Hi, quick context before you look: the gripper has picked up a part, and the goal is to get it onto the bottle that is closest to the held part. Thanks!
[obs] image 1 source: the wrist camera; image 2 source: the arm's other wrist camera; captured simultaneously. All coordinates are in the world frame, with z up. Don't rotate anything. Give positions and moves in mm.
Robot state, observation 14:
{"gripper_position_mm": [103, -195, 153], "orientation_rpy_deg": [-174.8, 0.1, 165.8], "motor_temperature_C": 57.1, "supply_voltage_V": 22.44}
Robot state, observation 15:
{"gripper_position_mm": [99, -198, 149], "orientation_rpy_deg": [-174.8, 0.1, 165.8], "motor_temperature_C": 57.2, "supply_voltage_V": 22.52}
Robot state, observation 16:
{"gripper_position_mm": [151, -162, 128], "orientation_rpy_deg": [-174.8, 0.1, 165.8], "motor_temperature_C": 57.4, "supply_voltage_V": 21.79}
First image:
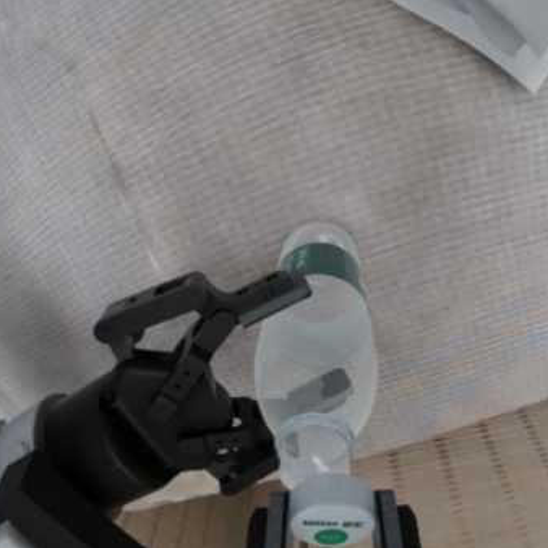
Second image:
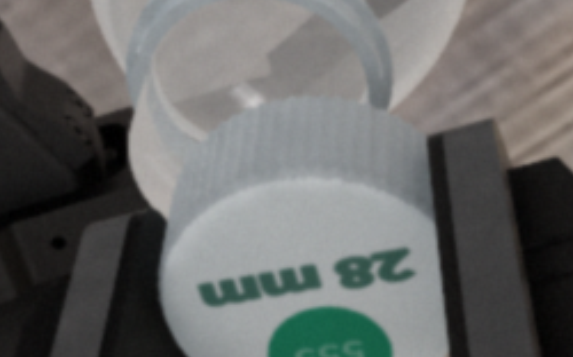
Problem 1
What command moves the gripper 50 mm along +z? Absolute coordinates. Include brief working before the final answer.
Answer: Now at [151, -162, 128]
Move by [0, 0, 50]
x: 151 + 0 = 151
y: -162 + 0 = -162
z: 128 + 50 = 178
Final answer: [151, -162, 178]
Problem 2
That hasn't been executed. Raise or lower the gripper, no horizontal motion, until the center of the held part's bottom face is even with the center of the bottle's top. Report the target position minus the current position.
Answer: [0, 0, -6]
